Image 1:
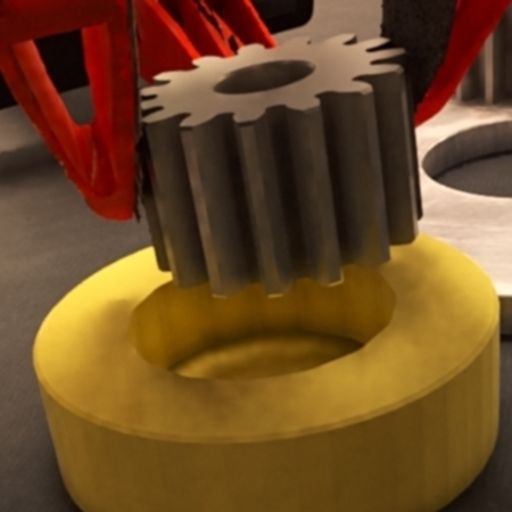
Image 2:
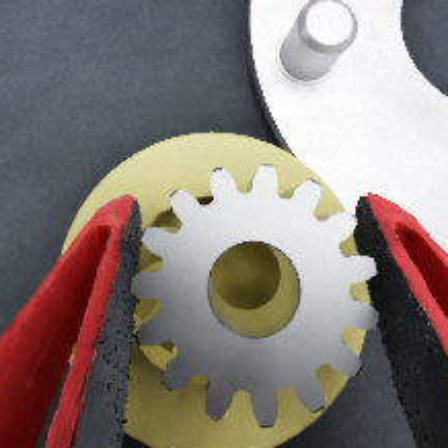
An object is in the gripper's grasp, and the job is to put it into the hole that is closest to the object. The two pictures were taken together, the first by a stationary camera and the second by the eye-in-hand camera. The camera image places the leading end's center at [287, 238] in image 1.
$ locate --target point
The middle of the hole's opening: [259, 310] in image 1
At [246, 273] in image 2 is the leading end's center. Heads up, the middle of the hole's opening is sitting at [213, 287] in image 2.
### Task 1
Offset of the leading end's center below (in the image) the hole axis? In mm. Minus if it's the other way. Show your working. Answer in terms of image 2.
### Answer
Leading end at [246, 273], hole at [213, 287]
Gap along the axis ≈ 9.2 mm
Pushed straight in, it lands at [242, 268]
Its miss has a component of 19.1 px toward the top of the picture
Scale that way ≈ 4.42 px/mm
Offset = 19.1 / 4.42 = 4.3 mm
Answer: -4.3

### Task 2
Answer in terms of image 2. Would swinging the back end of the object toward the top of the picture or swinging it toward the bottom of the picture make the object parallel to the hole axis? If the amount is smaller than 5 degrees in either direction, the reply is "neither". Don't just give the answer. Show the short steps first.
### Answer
Leading end at [246, 273]
20 mm back along its center line: [251, 284]
If it were straight, that would be at [256, 288]
The difference has a component of 3.5 px toward the top of the picture
At about 5.85 px/mm, that's 3.5 / 5.85 = 0.6 mm
Its back end leans asin(0.6 / 20) = 2° that way, so its leading end points toward the bottom of the picture
Answer: neither

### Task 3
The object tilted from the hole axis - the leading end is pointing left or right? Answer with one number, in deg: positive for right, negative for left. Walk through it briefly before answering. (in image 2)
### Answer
Leading end at [246, 273]
20 mm back along its center line: [251, 284]
If it were straight, that would be at [256, 288]
The difference has a component of 4.9 px left
At about 5.61 px/mm, that's 4.9 / 5.61 = 0.9 mm
Its back end leans asin(0.9 / 20) = 3° that way, so its leading end points right
Answer: +3
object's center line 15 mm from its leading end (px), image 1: [273, 147]
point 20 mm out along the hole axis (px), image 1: [244, 191]
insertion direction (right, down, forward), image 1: [0.15, 0.83, 0.54]
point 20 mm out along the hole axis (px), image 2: [217, 303]
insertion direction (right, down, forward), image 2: [-0.02, 0.18, 0.98]
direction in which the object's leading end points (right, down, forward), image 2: [0.02, 0.21, 0.98]
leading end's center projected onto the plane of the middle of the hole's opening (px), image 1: [293, 290]

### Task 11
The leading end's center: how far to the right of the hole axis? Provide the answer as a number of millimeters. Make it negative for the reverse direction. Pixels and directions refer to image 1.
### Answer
+5.7

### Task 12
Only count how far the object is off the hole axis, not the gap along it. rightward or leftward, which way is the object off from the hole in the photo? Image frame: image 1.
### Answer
rightward

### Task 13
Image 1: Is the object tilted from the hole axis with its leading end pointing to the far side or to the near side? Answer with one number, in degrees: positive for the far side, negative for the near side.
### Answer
-1
